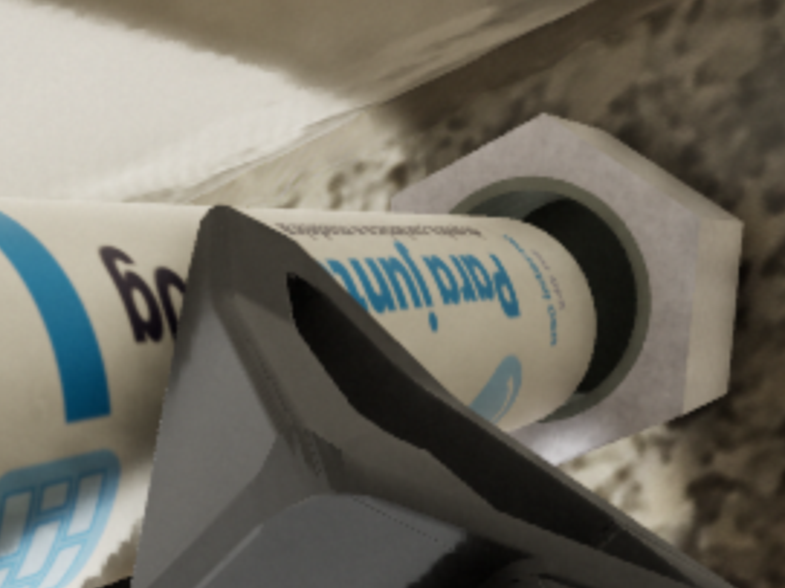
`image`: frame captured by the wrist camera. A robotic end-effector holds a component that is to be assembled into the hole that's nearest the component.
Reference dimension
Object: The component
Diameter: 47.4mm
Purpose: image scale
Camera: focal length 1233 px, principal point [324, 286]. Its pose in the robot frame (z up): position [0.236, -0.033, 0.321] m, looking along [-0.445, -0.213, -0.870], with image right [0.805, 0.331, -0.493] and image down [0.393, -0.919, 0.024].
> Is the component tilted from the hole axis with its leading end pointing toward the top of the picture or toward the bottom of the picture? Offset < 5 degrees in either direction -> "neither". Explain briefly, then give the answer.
Leading end at [492, 323]
50 mm back along its center line: [393, 339]
If it were straight, that would be at [393, 336]
The difference has a component of 2.9 px toward the bottom of the picture
At about 5.31 px/mm, that's 2.9 / 5.31 = 0.5 mm
Its rear end leans asin(0.5 / 50) = 1° that way, so its leading end points toward the top of the picture
Answer: neither

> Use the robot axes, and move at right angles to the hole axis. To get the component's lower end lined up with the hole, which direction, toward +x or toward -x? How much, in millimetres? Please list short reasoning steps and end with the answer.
Move toward the bottom of the picture ≈ -4.3 mm, along [0.50, -0.87, 0.00]
Move away from the viewer ≈ -7.4 mm, along [-0.87, -0.50, 0.00]
x: -4.3 × 0.5 + -7.4 × -0.87 = 4.3 mm
Answer: 4.3 mm +x

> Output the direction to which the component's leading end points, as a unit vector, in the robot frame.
[-0.01, 0.01, -1.00]

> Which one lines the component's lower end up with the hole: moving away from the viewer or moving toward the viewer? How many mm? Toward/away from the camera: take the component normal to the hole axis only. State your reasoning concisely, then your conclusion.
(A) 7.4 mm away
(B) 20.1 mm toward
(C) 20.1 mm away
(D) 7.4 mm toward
Leading end at [492, 323], hole at [527, 299]
Gap along the axis ≈ 4.1 mm
Pushed straight in, it lands at [499, 322]
Its miss has a component of 30.9 px away from the viewer
Scale that way ≈ 4.19 px/mm
Offset = 30.9 / 4.19 = 7.4 mm
Answer: D

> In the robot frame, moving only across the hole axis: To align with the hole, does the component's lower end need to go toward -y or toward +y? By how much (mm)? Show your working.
Move toward the bottom of the picture ≈ -4.3 mm, along [0.50, -0.87, 0.00]
Move away from the viewer ≈ -7.4 mm, along [-0.87, -0.50, 0.00]
y: -4.3 × -0.87 + -7.4 × -0.5 = 7.4 mm
Answer: 7.4 mm +y

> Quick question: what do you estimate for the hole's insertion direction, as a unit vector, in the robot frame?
[0.00, 0.00, -1.00]
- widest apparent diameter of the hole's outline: 220 px
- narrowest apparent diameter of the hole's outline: 208 px
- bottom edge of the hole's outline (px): [540, 409]
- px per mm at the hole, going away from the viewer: 4.2
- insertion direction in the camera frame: [0.49, -0.02, 0.87]
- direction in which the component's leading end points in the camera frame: [0.49, -0.03, 0.87]
